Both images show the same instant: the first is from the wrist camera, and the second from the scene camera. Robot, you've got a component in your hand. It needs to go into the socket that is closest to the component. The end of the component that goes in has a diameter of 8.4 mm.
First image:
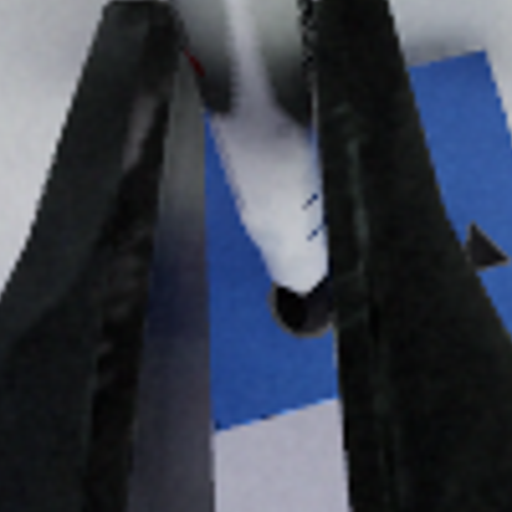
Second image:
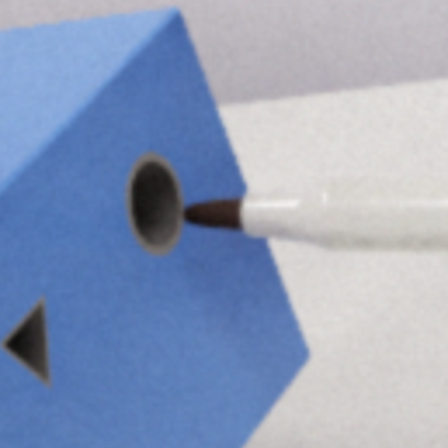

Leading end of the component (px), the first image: (303, 288)
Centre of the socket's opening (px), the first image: (306, 301)
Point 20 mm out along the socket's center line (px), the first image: (335, 287)
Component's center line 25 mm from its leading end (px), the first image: (293, 240)
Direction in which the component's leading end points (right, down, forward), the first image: [-0.02, 0.41, 0.91]
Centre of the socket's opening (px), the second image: (155, 204)
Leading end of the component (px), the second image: (183, 214)
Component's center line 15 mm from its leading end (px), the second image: (324, 213)
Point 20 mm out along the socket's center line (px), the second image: (322, 186)
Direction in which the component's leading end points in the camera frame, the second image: [-0.98, 0.01, 0.21]
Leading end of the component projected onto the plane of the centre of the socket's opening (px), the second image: (162, 216)
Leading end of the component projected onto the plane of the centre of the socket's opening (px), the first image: (300, 290)
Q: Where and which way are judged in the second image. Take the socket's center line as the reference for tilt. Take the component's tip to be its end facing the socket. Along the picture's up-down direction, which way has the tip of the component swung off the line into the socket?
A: Upward
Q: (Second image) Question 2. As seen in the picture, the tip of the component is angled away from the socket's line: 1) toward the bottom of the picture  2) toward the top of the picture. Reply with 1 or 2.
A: 2
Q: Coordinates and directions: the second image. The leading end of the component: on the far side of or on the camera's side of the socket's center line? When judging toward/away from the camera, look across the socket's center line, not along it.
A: Far side
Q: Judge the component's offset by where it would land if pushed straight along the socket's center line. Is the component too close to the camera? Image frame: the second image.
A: No.
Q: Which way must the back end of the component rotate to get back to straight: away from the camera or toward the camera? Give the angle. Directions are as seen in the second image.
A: Toward the camera, 15°
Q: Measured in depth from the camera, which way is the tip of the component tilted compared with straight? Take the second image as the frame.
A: Toward the camera
